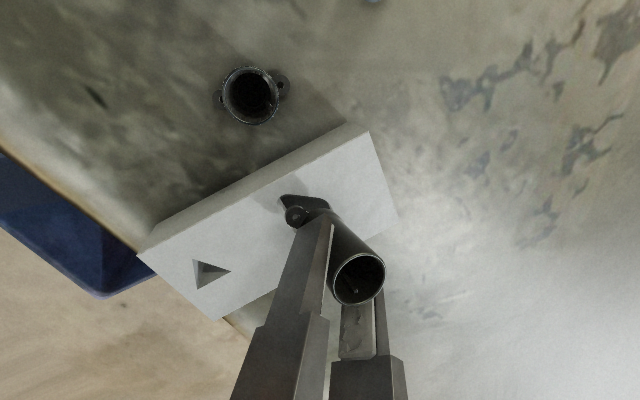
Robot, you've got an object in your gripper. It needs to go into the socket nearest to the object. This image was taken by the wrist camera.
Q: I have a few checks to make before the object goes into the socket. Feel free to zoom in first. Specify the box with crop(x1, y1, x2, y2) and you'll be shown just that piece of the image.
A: crop(190, 150, 390, 350)
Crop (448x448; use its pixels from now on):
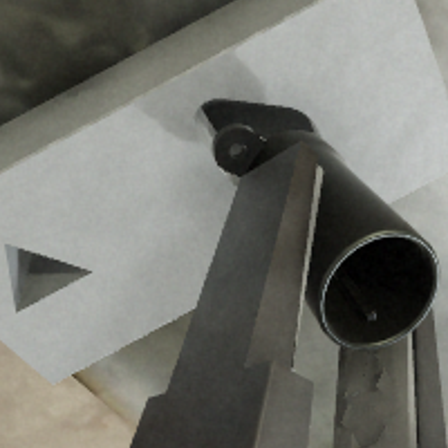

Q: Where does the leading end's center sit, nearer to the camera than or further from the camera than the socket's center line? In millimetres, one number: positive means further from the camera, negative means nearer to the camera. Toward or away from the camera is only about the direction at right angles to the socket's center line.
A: -1

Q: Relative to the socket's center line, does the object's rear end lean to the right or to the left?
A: right

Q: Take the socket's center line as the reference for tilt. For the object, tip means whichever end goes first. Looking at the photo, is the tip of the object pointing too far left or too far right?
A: It's pointing too far left.

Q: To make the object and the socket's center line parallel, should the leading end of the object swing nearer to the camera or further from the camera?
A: nearer

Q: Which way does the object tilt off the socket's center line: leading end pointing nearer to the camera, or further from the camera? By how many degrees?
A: 6 deg further
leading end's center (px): x=290, y=179
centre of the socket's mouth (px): x=271, y=151
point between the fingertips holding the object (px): x=335, y=213
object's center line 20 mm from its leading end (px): x=322, y=219
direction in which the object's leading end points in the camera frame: [-0.31, -0.28, 0.91]
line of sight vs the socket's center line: 32 deg
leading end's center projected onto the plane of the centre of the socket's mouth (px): x=275, y=145
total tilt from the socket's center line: 10 deg
